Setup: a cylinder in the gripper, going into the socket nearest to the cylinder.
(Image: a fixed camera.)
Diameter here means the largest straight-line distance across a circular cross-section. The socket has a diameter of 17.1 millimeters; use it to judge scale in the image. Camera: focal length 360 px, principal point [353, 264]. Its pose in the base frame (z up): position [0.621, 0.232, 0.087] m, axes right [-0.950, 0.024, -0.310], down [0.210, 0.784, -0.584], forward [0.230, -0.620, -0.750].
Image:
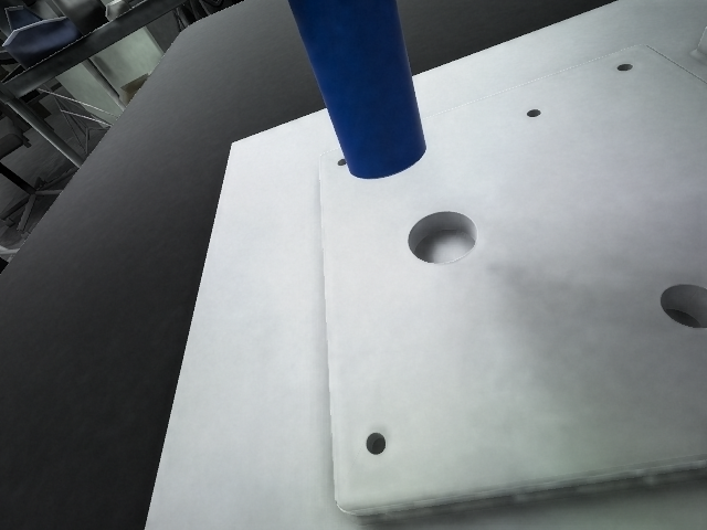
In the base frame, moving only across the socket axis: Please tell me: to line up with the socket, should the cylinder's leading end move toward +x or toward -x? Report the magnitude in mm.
-x, 8 mm
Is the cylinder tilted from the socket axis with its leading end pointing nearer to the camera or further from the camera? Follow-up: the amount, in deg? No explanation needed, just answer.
Nearer, 12°
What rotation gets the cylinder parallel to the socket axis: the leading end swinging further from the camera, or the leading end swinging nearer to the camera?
Further
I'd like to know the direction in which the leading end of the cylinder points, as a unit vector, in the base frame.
[-0.01, 0.21, -0.98]
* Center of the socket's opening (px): [441, 235]
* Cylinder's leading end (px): [387, 159]
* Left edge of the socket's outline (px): [408, 244]
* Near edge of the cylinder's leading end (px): [389, 177]
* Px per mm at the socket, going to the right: 4.0
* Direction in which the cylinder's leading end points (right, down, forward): [0.31, 0.73, 0.60]
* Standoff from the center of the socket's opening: 28 mm
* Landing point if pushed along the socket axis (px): [412, 244]
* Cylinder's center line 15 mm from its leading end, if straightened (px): [366, 89]
